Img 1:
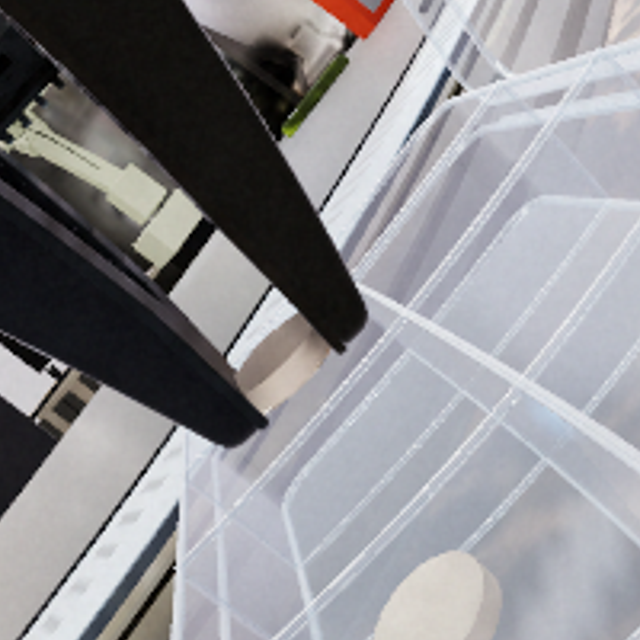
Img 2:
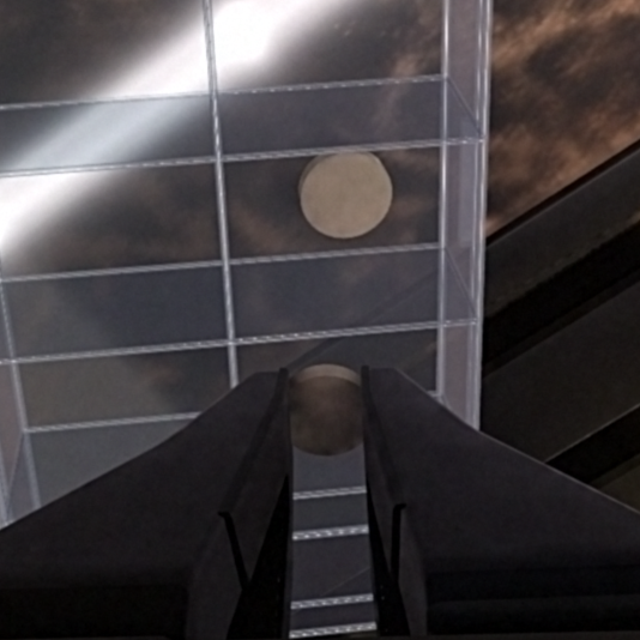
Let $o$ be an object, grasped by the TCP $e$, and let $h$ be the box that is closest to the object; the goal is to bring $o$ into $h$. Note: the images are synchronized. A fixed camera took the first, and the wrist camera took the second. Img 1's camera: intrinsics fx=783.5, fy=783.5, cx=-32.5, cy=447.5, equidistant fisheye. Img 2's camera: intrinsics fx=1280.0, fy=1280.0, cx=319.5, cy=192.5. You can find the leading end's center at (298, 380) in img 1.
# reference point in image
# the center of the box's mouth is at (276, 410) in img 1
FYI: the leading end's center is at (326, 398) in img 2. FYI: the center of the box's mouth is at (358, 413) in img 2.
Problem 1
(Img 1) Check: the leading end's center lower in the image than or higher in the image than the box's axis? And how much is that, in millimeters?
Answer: 3.8 mm higher
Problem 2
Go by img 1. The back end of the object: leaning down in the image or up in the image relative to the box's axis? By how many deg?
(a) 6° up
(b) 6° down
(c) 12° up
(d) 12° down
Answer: a
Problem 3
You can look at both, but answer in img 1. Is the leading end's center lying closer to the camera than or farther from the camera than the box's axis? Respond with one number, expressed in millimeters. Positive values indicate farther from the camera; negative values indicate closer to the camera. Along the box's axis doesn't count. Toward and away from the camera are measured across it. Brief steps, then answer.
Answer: Img 1: leading end at (298, 380), box at (276, 410)
Img 2: leading end at (326, 398), box at (358, 413)
Let g be the gap along the axis, d the offset away from img 1's camera, and s the offset downward in img 1
s ≈ -3.8 mm
In img 1 it looks 0.1 mm out along the axis: 0.97 g + 0.25 d + 0.01 s = 0.1
In img 2 it looks -2.7 mm out along the axis: 0.61 g + 0.79 d + 0.05 s = -2.7
Solving: g = 1.2 mm, d = -4.1 mm
=> -4.1
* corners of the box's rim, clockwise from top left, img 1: (347, 284), (401, 315), (180, 565), (184, 476)
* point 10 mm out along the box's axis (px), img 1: (201, 348)
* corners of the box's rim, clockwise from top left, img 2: (235, 344), (476, 323), (471, 476), (246, 498)
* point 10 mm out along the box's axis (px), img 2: (369, 463)
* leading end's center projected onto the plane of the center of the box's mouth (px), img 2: (325, 393)
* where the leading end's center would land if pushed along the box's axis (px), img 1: (307, 387)
